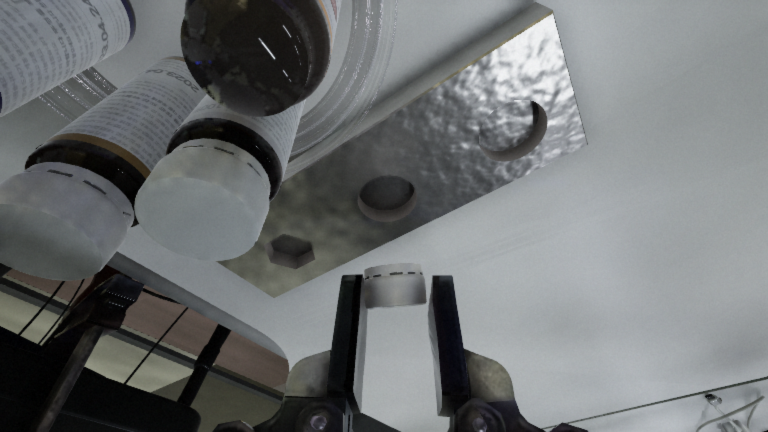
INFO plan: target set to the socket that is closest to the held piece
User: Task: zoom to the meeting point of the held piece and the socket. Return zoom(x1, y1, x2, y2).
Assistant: zoom(270, 90, 500, 320)
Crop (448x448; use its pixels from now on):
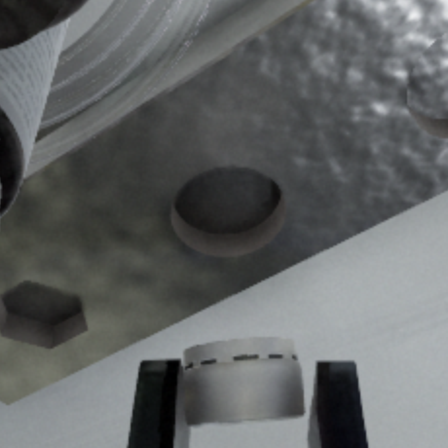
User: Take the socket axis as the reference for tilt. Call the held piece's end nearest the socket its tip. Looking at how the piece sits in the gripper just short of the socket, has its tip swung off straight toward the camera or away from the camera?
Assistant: Its tip has swung 32° toward the camera.
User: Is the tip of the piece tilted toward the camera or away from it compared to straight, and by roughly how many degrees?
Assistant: Toward the camera, 32°
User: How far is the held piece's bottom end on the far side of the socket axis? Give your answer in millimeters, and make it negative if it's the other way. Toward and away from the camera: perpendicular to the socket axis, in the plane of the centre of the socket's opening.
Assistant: 2
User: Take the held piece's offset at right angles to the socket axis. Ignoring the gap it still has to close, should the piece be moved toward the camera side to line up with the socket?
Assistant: Yes
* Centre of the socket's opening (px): (228, 214)
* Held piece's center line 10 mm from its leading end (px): (244, 402)
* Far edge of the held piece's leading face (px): (240, 353)
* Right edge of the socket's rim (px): (286, 208)
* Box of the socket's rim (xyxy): [171, 166, 286, 256]
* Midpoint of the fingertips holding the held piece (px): (244, 387)
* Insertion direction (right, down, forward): [-0.06, -0.66, 0.75]
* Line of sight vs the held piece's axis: 82°
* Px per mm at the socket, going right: 4.5
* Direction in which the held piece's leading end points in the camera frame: [-0.09, -0.95, 0.29]
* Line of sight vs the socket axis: 39°
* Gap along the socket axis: 36 mm
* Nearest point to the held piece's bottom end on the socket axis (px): (241, 338)
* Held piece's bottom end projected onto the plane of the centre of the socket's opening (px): (226, 222)
